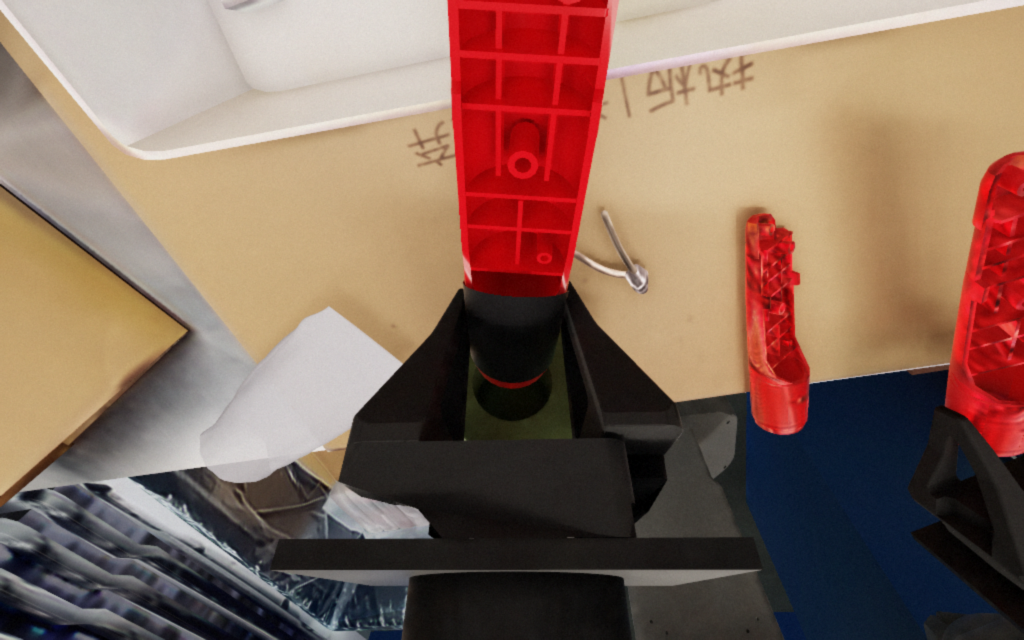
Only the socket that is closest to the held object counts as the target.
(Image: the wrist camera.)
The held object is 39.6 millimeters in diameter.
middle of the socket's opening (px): [512, 381]
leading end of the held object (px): [511, 355]
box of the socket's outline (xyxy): [472, 345, 552, 420]
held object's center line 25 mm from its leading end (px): [513, 325]
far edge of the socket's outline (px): [512, 345]
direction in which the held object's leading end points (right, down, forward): [-0.03, 0.59, 0.80]
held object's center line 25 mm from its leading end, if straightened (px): [511, 330]
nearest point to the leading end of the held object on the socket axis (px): [512, 368]
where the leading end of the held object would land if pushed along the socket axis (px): [511, 369]
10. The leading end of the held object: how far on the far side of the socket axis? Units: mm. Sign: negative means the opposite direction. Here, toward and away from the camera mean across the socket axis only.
+6.4
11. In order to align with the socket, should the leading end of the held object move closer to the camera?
yes
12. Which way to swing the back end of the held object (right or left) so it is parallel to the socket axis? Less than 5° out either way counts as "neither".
neither
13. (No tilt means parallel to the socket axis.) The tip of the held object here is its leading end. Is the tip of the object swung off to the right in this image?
No.
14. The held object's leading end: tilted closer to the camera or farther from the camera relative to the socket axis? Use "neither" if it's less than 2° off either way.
closer
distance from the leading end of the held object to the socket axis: 6.4 mm
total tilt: 6°
